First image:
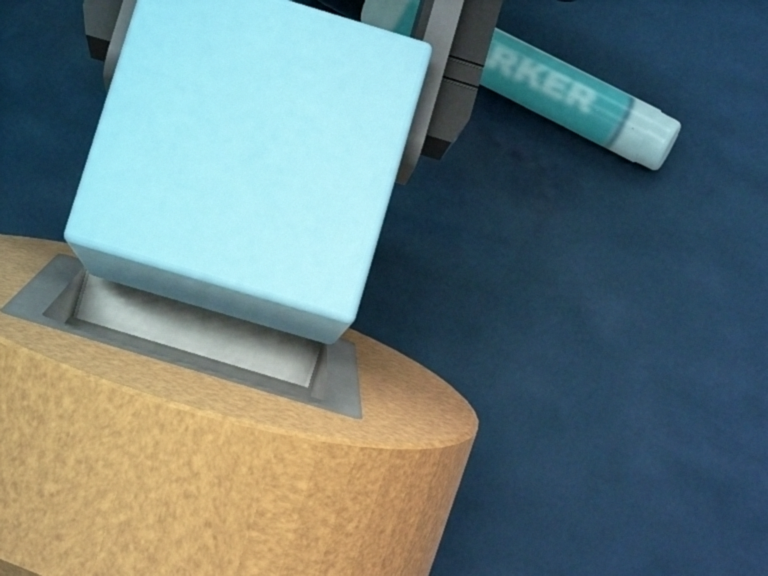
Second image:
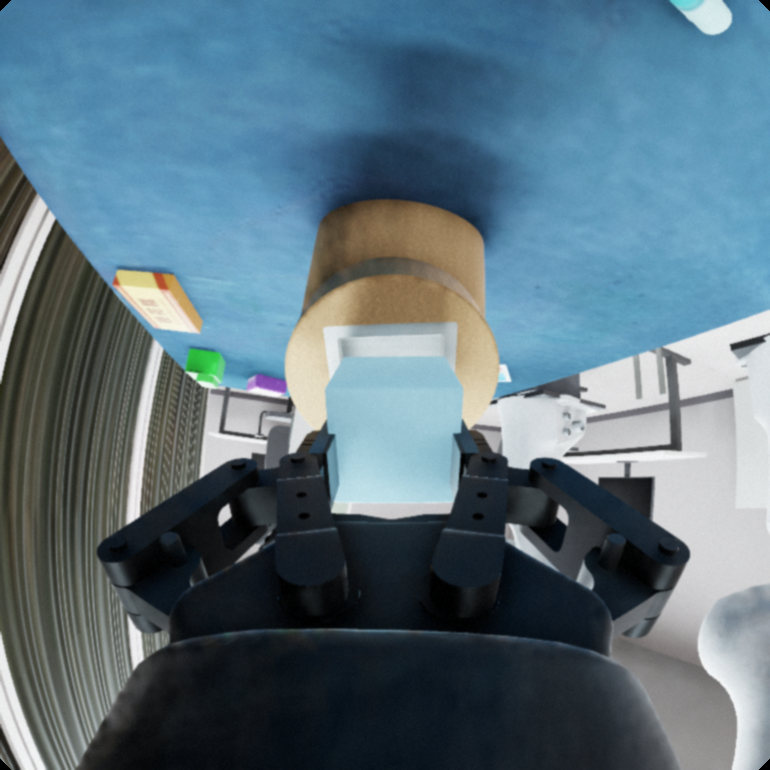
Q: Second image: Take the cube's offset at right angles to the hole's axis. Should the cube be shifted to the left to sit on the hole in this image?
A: Yes
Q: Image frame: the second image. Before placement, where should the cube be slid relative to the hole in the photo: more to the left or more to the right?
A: It should be slid more to the left.
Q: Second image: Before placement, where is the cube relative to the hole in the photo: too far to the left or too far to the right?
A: It's too far to the right.
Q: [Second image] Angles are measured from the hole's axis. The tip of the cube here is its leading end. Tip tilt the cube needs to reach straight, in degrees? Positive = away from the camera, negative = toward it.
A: -17°
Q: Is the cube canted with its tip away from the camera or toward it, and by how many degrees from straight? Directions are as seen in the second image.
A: Tip away from the camera, 17°
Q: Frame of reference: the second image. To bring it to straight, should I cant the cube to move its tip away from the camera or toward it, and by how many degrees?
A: Tip toward the camera, 17°
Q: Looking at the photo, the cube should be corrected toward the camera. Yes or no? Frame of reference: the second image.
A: Yes
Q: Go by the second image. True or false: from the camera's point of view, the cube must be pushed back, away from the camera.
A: False
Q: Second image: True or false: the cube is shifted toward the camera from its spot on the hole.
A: False
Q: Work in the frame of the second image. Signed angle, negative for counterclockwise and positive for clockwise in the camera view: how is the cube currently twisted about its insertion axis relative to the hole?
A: 2°
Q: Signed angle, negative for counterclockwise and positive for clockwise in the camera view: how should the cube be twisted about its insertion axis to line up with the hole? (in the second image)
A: -2°
